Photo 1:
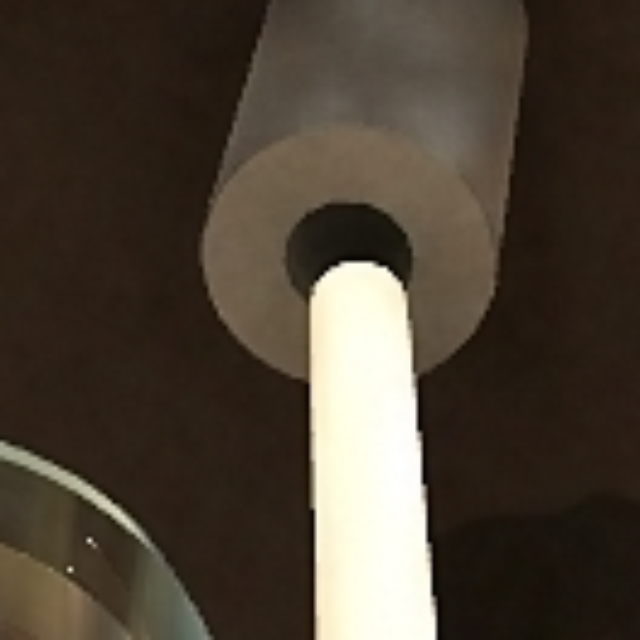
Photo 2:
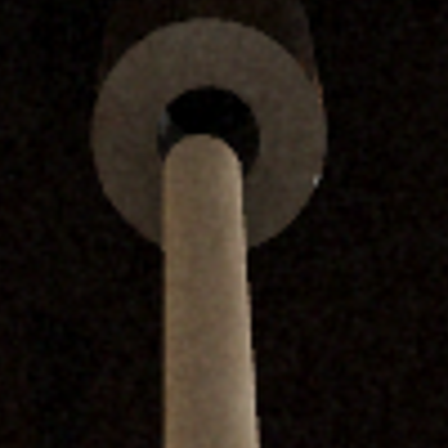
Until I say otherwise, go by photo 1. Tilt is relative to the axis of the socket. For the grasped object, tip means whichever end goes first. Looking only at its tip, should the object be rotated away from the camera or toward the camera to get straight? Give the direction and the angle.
Toward the camera, 6°
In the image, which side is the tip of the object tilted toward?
Left
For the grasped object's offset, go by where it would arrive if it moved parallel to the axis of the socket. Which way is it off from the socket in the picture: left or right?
Right
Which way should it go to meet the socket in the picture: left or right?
Left
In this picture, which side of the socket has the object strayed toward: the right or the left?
It has strayed toward the right.
